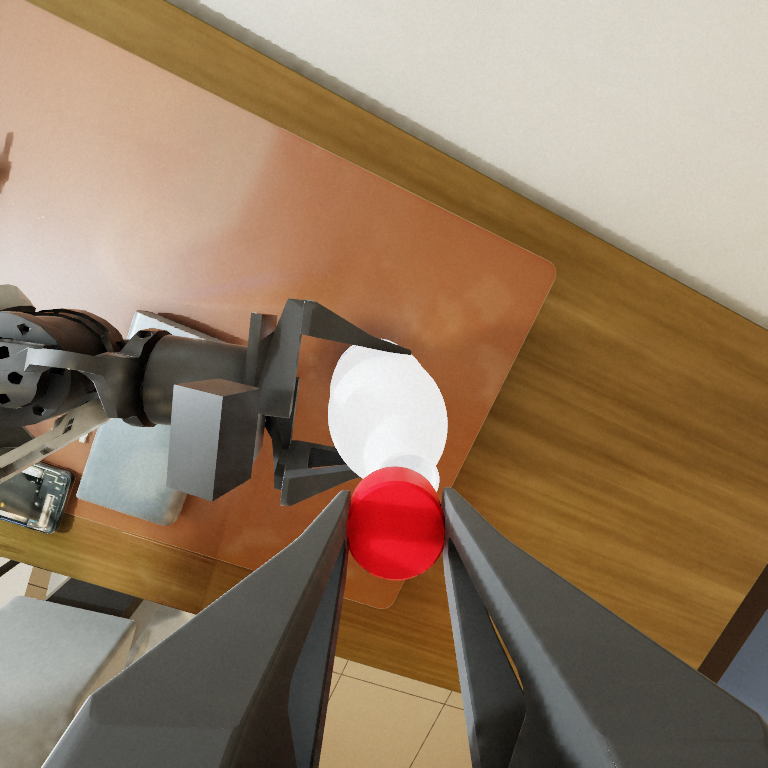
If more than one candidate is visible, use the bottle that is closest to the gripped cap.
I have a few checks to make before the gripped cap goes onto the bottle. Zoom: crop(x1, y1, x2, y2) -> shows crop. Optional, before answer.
crop(290, 440, 440, 590)
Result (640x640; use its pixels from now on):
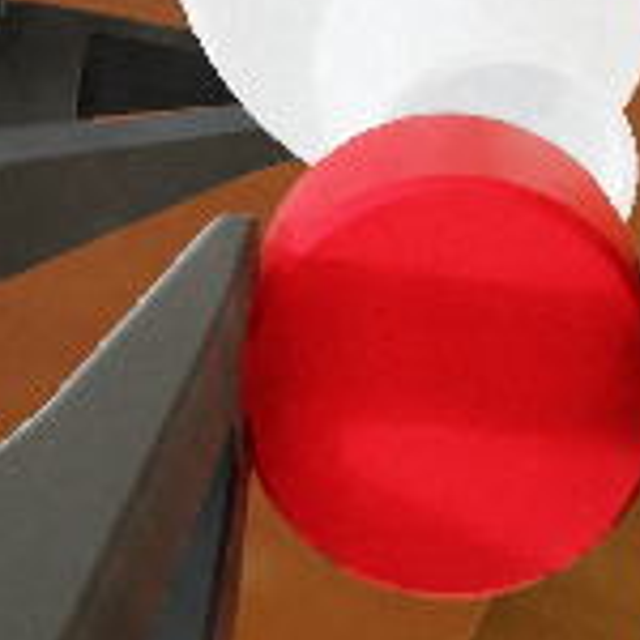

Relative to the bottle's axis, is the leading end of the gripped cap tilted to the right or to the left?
Right

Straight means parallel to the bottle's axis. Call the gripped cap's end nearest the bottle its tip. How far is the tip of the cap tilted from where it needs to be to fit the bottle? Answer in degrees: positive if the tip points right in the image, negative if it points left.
+3°

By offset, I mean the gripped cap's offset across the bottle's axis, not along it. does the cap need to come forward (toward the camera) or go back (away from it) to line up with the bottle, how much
forward, 2.0 mm

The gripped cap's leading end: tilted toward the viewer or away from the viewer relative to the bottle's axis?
Away

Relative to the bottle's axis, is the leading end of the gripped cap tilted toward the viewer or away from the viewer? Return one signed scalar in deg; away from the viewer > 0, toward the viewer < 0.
8

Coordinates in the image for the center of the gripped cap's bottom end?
(447,302)

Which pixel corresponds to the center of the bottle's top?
(501,178)

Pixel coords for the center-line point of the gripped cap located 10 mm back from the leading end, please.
(450,359)

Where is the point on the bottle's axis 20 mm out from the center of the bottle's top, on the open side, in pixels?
(540,298)

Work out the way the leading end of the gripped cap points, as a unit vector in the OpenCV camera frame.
[0.01, -0.05, 1.00]

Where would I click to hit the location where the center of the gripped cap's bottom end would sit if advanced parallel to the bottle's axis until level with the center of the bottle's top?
(431,218)

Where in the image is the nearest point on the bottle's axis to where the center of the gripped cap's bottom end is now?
(527,257)

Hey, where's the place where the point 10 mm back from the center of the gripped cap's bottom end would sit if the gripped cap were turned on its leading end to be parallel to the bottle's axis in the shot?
(462,375)
